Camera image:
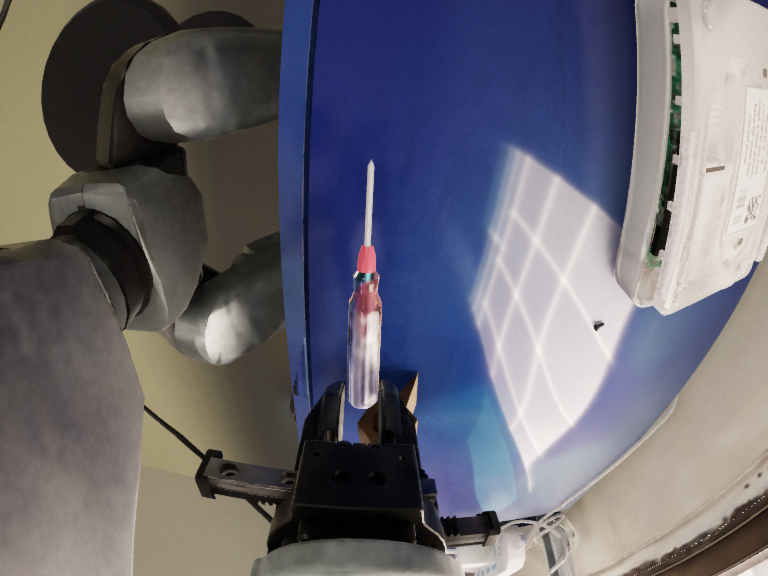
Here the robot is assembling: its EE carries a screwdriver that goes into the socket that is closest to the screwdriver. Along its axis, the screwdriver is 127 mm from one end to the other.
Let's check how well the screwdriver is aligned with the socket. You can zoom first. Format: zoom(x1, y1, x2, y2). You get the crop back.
zoom(280, 290, 460, 470)
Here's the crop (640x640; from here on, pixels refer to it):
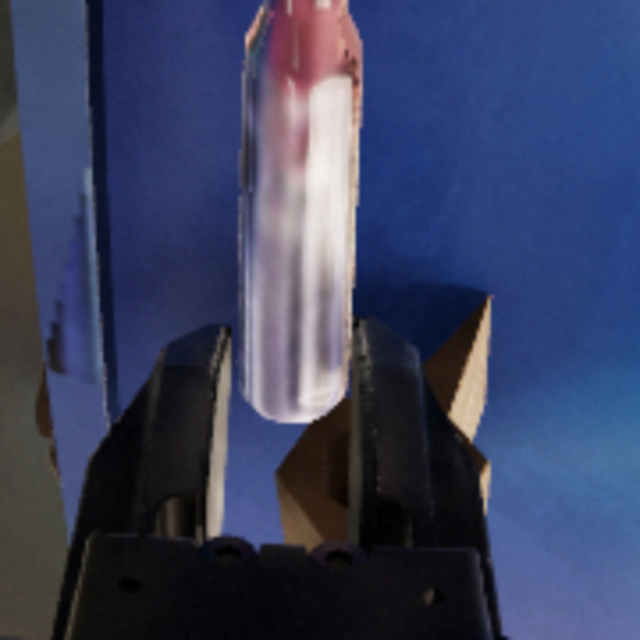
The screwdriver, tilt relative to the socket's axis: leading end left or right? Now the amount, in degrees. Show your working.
Leading end at (292, 400)
50 mm back along its center line: (300, 121)
If it were straight, that would be at (266, 166)
The difference has a component of 35.6 px right
At about 7.56 px/mm, that's 35.6 / 7.56 = 4.7 mm
Its rear end leans asin(4.7 / 50) = 5° that way, so its leading end points left
Final answer: 5 degrees left
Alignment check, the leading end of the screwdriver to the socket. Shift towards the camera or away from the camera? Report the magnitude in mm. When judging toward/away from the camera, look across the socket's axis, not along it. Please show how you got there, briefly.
Leading end at (292, 400), socket at (382, 467)
Gap along the axis ≈ 25.7 mm
Pushed straight in, it lands at (302, 489)
Its miss has a component of 16.9 px towards the camera
Scale that way ≈ 4.76 px/mm
Offset = 16.9 / 4.76 = 3.6 mm
Final answer: 3.6 mm away
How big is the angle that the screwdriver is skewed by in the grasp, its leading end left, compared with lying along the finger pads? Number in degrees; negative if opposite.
-1
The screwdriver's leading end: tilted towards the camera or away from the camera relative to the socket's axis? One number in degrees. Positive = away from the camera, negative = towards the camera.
-12
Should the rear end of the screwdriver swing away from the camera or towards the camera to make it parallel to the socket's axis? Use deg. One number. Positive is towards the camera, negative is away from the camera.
12
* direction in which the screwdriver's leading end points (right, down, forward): [-0.05, 0.92, 0.39]
